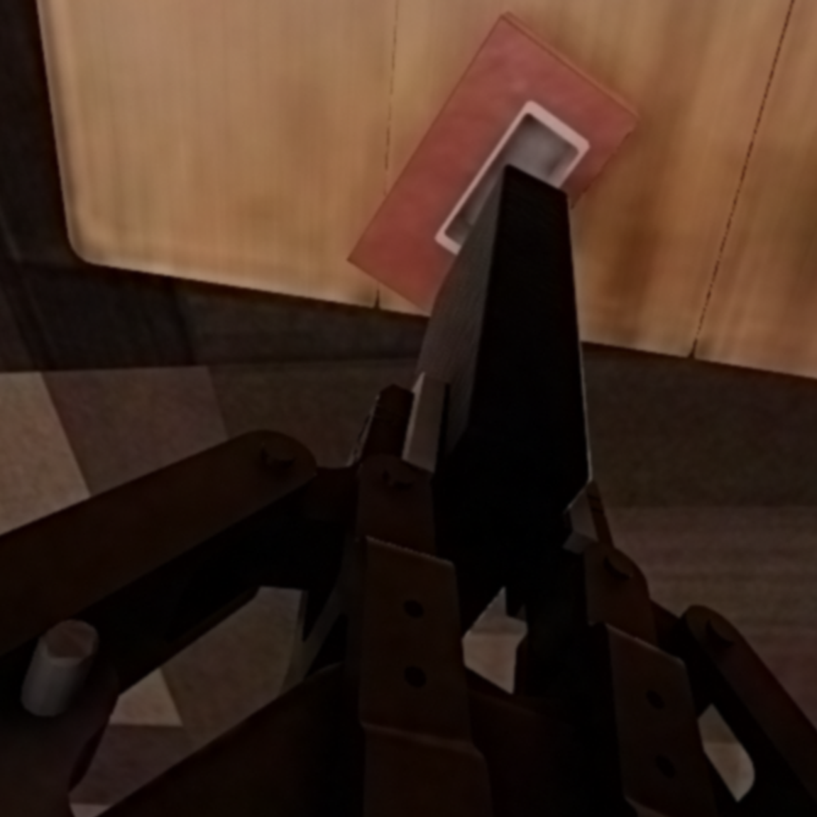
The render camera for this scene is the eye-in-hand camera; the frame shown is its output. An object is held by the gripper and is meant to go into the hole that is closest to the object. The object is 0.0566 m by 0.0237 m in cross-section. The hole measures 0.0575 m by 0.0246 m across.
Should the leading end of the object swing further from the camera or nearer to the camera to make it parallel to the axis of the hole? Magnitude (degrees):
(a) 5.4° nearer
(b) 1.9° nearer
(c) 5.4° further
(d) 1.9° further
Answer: c
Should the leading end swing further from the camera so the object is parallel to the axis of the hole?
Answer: Yes
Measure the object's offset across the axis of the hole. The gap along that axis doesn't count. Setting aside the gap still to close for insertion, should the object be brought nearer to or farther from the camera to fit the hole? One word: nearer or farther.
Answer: nearer
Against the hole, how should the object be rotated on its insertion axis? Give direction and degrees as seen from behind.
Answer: Clockwise 7.2°
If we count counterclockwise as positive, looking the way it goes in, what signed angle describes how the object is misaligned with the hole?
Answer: 7.2°
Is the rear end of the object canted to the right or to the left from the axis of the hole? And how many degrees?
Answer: Right, 3.0°
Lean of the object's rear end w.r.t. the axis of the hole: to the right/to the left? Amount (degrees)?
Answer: Right, 3.0°
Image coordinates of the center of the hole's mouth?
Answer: (509, 193)
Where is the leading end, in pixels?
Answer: (499, 246)
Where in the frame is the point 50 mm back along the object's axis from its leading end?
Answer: (490, 320)
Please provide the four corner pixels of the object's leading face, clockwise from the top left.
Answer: (506, 160), (570, 193), (493, 322), (435, 295)
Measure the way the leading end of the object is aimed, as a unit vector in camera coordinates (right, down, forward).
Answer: [0.07, -0.52, 0.85]
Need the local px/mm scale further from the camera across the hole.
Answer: 2.6
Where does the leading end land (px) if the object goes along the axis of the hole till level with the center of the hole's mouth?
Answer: (507, 216)
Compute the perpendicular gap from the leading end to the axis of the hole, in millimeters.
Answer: 9 mm
